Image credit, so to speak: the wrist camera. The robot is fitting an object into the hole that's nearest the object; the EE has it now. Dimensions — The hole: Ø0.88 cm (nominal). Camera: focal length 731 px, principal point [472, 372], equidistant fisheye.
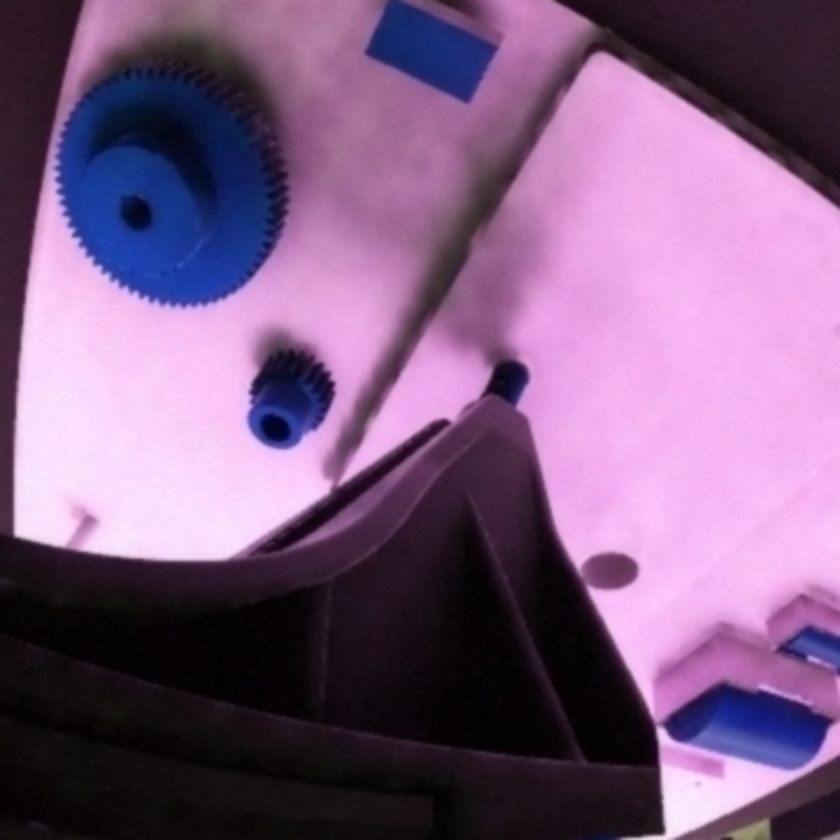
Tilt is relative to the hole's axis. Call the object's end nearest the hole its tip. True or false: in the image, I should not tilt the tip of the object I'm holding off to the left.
False
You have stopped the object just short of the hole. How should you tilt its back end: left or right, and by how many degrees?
Right, 10°
